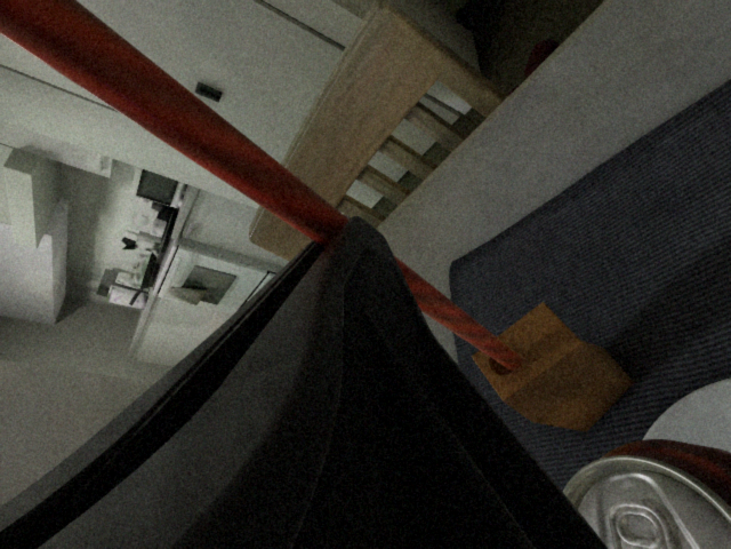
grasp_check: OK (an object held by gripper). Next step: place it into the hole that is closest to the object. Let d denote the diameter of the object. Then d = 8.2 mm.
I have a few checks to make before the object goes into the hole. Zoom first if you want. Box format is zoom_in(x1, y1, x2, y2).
zoom_in(460, 300, 580, 420)
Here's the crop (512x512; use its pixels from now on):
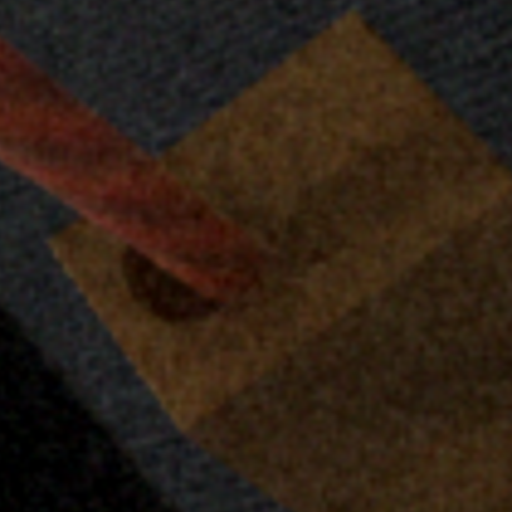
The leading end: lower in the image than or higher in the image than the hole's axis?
lower
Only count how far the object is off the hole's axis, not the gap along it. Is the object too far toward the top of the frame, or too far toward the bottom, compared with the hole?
Too far toward the bottom
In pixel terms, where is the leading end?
(226, 264)
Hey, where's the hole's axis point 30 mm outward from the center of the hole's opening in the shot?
(90, 179)
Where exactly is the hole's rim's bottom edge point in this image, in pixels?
(193, 322)
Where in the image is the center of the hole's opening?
(183, 263)
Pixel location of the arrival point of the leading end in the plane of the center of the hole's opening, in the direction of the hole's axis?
(233, 271)
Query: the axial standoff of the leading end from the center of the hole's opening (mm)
2.8
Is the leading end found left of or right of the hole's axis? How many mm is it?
5.5 mm right
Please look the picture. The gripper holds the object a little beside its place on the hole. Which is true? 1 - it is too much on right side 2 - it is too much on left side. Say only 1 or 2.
1
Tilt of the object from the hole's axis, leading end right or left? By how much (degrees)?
1 degree left
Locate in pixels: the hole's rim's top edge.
(173, 205)
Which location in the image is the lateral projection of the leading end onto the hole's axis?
(175, 256)
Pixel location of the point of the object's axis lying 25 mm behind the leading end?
(161, 217)
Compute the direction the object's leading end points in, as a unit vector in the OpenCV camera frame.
[0.53, 0.35, 0.78]
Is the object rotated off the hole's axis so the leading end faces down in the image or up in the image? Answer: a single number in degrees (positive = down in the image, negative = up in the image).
-6
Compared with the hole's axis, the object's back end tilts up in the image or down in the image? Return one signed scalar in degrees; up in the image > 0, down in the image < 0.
-6
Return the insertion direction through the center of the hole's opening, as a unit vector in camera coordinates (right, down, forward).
[0.55, 0.43, 0.72]
